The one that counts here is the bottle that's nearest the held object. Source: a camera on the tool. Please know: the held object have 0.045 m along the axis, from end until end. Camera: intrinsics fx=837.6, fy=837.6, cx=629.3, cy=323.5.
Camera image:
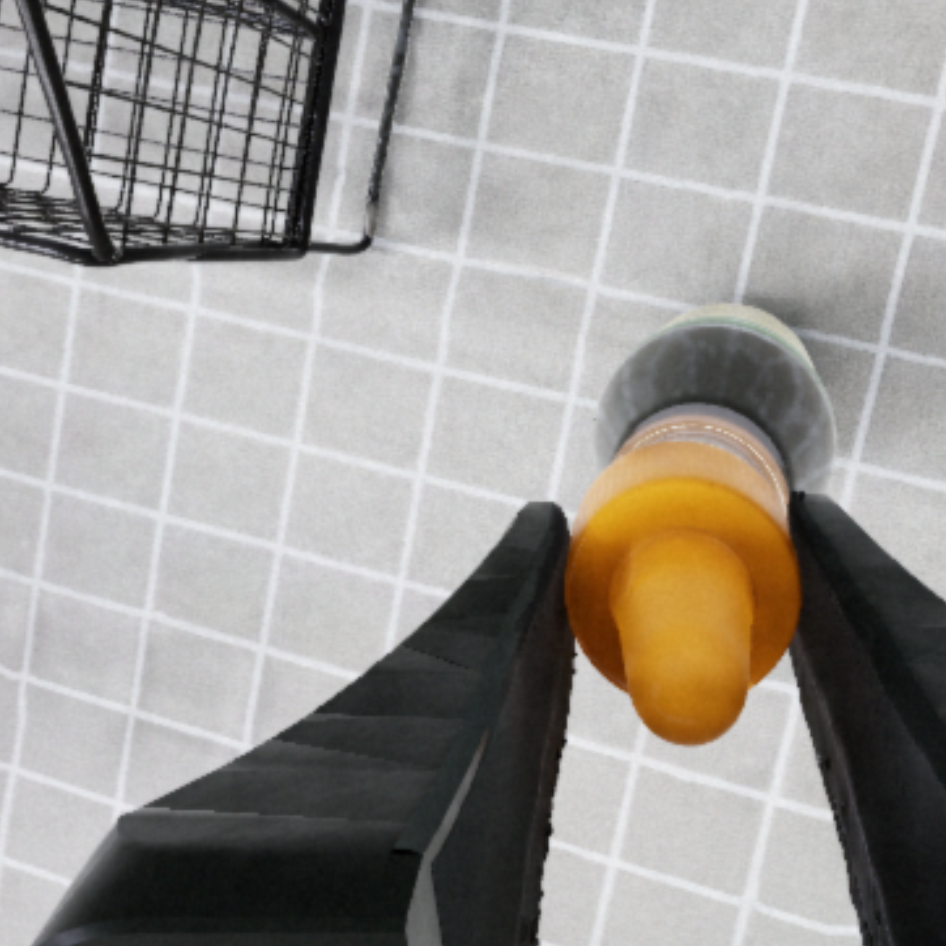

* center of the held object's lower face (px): [680, 546]
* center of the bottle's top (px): [693, 513]
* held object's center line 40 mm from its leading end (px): [688, 684]
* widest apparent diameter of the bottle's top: 159 px
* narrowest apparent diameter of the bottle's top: 150 px
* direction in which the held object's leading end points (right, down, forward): [0.04, -0.07, 1.00]
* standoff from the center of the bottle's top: 17.5 mm
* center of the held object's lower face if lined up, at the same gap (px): [683, 549]
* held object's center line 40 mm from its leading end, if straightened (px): [641, 684]
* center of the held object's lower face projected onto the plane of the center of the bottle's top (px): [690, 511]
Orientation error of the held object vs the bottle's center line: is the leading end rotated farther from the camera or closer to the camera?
farther
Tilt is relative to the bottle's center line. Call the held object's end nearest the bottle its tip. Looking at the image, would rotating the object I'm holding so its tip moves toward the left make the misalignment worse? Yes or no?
Yes
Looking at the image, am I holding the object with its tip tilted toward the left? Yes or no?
Yes
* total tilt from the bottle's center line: 6.6°
